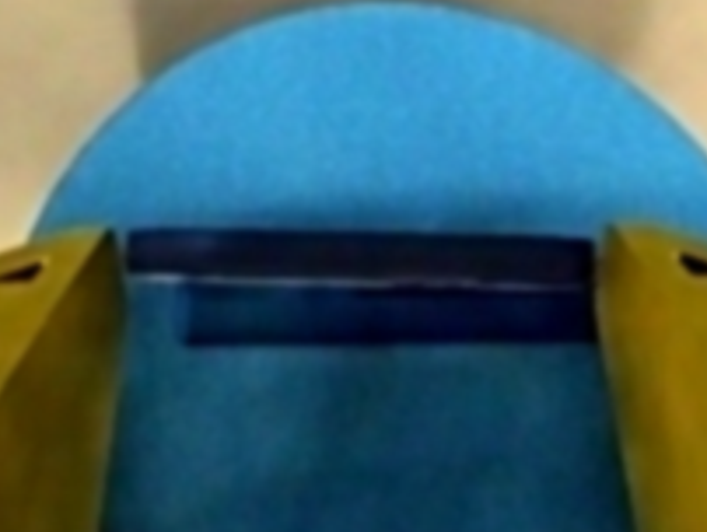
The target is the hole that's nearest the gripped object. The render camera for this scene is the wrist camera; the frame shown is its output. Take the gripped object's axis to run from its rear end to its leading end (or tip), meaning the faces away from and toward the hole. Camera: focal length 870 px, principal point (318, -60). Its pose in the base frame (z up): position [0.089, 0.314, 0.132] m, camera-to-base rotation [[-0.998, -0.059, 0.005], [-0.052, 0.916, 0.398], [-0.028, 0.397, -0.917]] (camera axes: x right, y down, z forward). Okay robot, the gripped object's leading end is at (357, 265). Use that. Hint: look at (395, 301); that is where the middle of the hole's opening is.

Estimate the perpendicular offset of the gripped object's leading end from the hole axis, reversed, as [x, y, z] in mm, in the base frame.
[-4.7, -0.3, 0.2]
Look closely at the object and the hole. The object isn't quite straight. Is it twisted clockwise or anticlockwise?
clockwise
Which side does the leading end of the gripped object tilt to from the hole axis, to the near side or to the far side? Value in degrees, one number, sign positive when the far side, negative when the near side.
21
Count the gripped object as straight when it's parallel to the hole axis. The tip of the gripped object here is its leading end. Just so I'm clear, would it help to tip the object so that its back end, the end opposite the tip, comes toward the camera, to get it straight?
No
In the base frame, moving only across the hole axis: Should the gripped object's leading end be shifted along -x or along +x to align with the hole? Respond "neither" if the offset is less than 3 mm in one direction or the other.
-x
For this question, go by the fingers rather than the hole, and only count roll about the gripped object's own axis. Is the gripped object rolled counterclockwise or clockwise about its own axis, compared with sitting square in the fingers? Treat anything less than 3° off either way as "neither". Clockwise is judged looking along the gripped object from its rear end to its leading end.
neither
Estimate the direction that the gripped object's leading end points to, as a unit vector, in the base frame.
[-0.04, 0.72, -0.69]
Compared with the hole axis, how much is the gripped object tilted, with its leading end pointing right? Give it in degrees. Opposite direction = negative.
-2
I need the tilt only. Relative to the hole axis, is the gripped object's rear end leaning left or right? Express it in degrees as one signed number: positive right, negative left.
2
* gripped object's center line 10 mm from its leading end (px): (358, 260)
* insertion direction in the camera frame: [0.03, 0.70, 0.72]
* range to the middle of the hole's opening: 11.8 cm
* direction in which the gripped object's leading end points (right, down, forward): [0.03, 0.39, 0.92]
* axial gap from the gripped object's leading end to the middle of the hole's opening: 10 mm
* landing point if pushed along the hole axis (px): (357, 299)
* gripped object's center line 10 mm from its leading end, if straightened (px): (356, 225)
